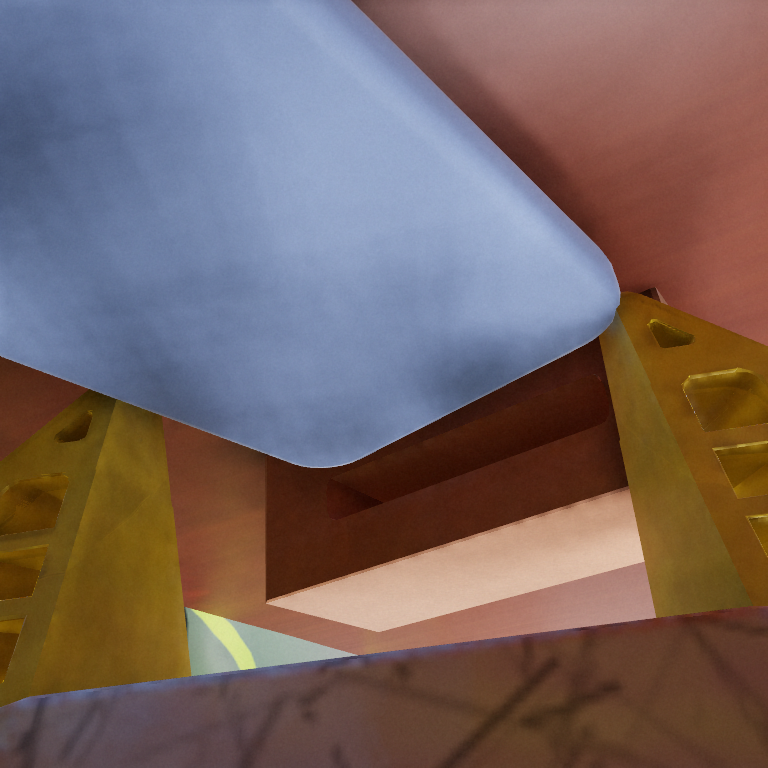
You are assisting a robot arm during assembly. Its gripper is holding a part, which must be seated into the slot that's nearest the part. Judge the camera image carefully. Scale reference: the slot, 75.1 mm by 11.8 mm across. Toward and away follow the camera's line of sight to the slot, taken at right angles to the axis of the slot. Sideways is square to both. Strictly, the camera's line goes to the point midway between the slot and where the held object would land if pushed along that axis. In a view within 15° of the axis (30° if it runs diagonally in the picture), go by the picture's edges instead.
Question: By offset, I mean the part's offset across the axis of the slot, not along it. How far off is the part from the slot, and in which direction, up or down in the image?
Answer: 12.4 mm up

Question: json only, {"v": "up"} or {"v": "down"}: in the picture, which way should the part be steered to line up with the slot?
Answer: {"v": "down"}

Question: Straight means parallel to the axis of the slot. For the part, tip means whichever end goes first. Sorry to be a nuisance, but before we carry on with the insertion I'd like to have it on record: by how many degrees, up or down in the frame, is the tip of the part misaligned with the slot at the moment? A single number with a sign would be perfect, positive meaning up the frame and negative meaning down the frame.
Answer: +4°

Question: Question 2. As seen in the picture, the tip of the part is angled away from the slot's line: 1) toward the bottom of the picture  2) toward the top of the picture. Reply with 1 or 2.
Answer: 2

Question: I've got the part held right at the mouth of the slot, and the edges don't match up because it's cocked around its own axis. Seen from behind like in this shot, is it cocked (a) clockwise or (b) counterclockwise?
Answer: b

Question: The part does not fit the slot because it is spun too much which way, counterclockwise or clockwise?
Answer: counterclockwise

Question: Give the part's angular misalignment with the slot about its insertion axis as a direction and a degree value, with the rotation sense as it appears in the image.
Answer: anticlockwise 2 deg

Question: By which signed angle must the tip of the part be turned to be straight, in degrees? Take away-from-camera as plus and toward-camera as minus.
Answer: +3°

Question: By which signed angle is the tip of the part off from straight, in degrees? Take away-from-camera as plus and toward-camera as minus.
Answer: -3°

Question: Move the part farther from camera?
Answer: Yes

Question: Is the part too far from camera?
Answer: No

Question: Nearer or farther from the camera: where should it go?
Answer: farther
